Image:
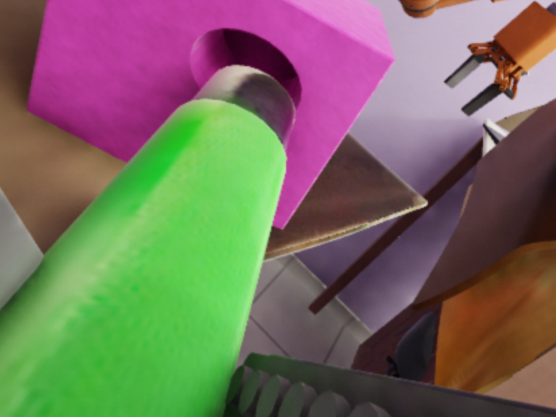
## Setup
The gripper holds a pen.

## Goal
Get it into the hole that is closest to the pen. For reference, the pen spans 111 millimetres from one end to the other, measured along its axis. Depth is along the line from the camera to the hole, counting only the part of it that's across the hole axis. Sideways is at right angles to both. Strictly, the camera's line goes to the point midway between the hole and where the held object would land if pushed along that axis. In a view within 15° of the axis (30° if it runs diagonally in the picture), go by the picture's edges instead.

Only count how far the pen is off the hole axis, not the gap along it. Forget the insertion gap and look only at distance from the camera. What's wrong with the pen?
Too far from the camera.
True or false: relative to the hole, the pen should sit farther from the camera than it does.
False
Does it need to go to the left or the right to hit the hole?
left
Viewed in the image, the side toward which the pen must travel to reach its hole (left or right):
Left
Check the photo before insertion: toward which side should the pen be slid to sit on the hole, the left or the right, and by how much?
The left, 3 mm
